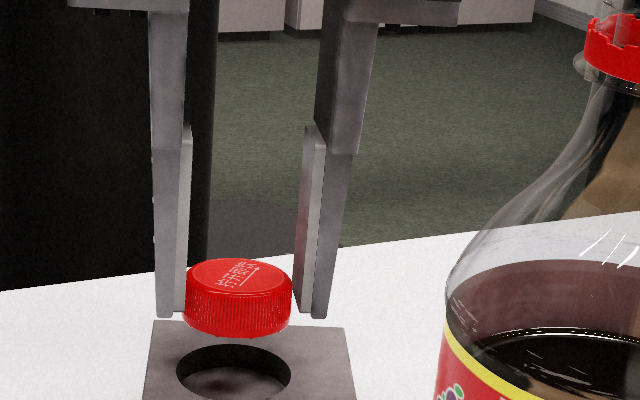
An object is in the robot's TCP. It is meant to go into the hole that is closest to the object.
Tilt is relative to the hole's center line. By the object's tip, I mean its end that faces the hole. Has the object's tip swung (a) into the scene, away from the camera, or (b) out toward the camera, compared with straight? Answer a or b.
b
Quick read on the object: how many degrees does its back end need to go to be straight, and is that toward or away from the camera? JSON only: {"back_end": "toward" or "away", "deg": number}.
{"back_end": "toward", "deg": 4}
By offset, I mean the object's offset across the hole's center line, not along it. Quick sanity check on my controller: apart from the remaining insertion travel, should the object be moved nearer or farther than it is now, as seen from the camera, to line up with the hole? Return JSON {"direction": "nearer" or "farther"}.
{"direction": "nearer"}
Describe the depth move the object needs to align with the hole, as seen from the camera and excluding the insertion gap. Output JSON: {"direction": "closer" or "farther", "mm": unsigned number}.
{"direction": "closer", "mm": 4.1}
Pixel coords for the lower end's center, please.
[235, 317]
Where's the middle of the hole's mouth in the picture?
[233, 371]
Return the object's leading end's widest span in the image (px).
109 px
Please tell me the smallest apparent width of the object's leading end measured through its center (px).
43 px
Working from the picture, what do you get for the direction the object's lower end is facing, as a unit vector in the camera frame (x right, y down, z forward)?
[-0.09, 0.95, 0.30]
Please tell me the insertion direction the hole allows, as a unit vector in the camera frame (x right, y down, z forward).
[-0.08, 0.93, 0.36]
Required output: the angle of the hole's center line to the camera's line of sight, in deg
60°
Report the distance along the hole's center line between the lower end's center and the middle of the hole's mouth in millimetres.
14.6 mm
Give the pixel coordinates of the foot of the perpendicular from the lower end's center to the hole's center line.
[236, 324]
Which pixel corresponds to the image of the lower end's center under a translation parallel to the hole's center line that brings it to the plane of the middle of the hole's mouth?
[232, 364]
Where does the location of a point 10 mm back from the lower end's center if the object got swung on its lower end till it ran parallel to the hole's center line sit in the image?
[237, 284]
